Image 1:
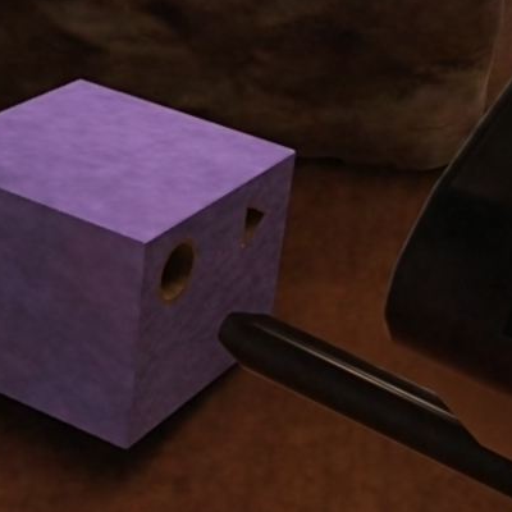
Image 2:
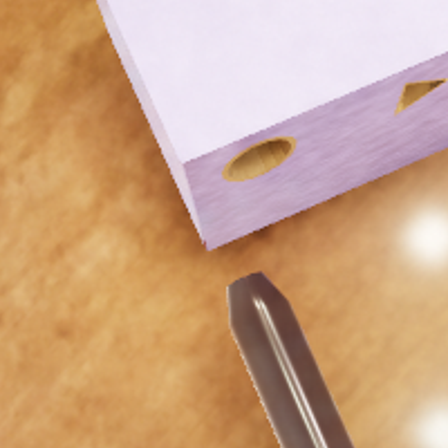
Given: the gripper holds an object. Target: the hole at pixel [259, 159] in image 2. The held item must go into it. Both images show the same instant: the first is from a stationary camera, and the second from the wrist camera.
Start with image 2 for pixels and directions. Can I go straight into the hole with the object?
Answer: No. Tilt the object's tail end 4.0° closer to the camera, pivoting on its leading end. Shift the object 8.8 mm right. Then push it straight in.
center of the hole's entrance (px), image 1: (177, 271)
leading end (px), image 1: (227, 327)
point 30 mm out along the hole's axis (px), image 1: (344, 335)
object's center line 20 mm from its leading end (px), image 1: (342, 382)
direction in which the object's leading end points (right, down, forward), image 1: [-0.84, -0.42, 0.34]
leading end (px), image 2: (244, 280)
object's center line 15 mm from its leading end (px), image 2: (290, 384)
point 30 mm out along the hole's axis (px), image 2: (354, 357)
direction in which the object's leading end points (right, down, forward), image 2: [-0.40, -0.90, 0.16]
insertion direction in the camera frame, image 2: [-0.40, -0.89, 0.22]
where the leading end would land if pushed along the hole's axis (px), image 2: (201, 186)
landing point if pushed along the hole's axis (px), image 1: (146, 295)

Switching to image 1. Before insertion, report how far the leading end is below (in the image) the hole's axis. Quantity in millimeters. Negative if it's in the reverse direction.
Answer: 5.3

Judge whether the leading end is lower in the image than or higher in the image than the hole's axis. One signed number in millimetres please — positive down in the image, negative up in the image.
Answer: 5.3
